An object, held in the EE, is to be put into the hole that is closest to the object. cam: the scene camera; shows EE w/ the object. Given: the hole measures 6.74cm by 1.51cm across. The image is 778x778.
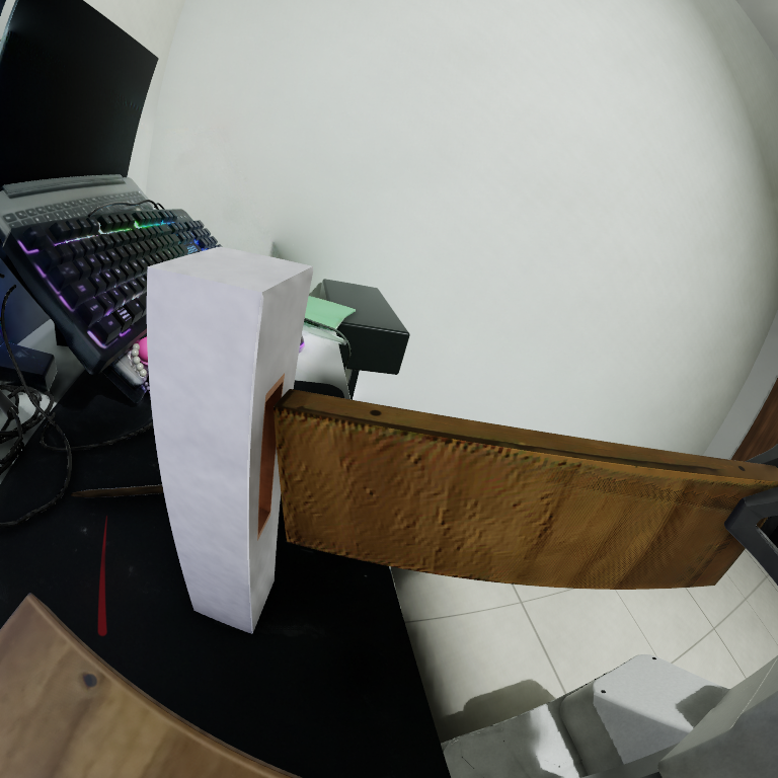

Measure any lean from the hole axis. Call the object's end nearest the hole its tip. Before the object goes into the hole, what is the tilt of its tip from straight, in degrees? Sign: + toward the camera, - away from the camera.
-9°
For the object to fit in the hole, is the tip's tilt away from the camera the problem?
Yes
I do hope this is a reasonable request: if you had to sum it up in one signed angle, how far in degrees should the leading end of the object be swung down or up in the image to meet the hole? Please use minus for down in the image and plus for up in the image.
+4°
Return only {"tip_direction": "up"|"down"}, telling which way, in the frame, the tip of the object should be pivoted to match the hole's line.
{"tip_direction": "up"}
